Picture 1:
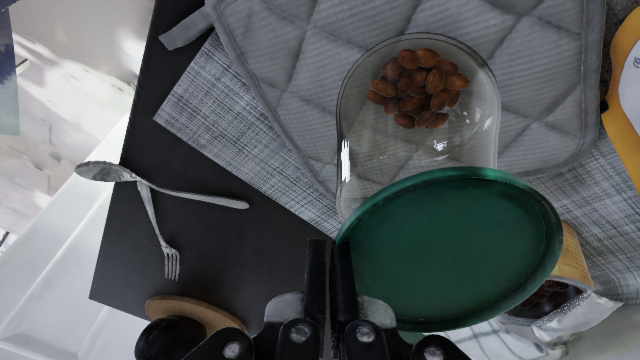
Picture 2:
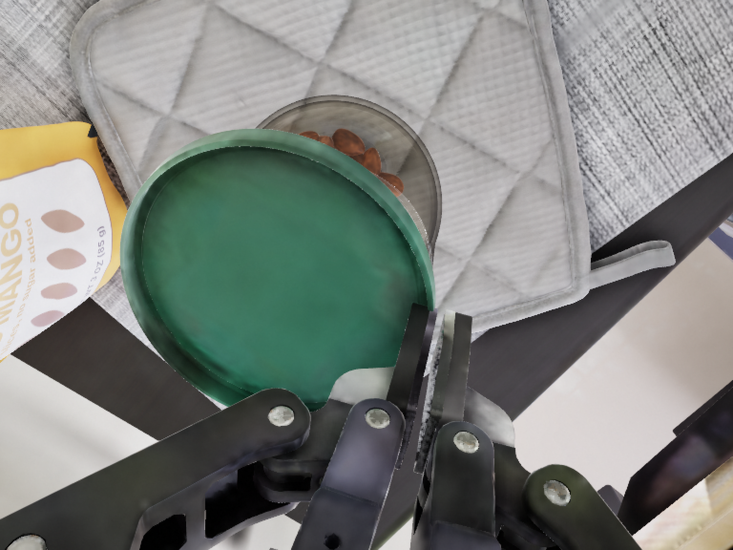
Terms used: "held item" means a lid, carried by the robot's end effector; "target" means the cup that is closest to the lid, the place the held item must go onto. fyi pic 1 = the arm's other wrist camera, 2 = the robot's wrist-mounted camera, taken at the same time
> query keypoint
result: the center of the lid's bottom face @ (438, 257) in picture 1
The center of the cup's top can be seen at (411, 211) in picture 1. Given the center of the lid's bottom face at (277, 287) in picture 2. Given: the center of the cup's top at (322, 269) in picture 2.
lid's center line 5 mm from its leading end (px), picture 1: (442, 267)
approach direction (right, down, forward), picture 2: [0.00, -0.38, 0.93]
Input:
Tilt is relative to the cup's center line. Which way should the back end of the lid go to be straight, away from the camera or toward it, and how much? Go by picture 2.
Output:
Toward the camera, 12 degrees.
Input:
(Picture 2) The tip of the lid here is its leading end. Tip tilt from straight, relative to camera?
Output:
12° toward the camera.
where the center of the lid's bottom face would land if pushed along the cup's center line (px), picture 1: (437, 217)
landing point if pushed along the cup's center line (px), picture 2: (286, 260)
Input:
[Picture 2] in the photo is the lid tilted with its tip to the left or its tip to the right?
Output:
right
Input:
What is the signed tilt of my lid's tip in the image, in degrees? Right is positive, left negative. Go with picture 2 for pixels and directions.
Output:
9°
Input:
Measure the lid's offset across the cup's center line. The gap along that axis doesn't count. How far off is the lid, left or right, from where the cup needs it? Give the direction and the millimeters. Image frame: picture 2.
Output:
11.7 mm left
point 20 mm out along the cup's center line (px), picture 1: (410, 248)
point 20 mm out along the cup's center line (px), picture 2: (318, 295)
